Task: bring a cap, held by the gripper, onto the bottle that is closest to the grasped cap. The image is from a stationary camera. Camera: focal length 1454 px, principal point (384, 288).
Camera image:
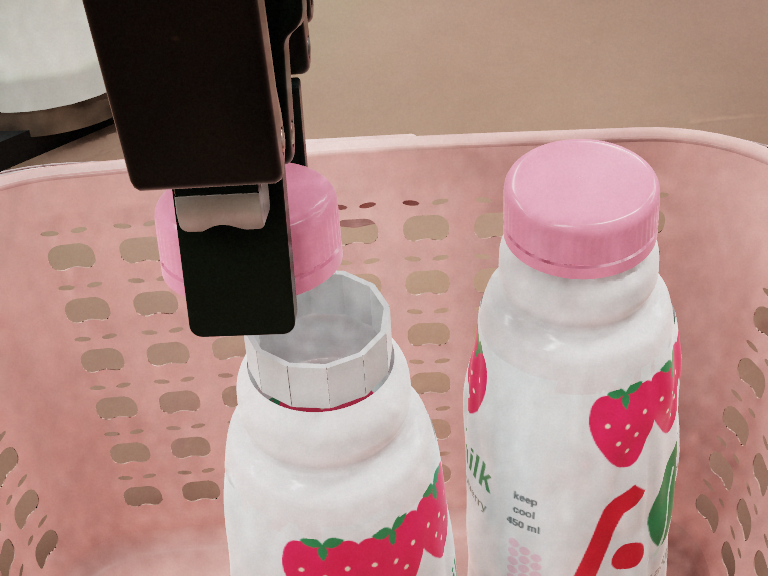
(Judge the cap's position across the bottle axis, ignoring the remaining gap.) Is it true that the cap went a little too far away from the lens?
No
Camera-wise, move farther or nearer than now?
Farther
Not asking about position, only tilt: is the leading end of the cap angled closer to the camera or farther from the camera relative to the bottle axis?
closer
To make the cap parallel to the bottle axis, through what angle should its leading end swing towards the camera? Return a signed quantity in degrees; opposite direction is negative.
-12
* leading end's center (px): (252, 260)
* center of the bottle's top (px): (316, 316)
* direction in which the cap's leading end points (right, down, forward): [0.06, 0.87, 0.48]
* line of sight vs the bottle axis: 49°
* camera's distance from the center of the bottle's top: 33.9 cm
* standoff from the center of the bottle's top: 21 mm
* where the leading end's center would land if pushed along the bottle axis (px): (262, 329)
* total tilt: 12°
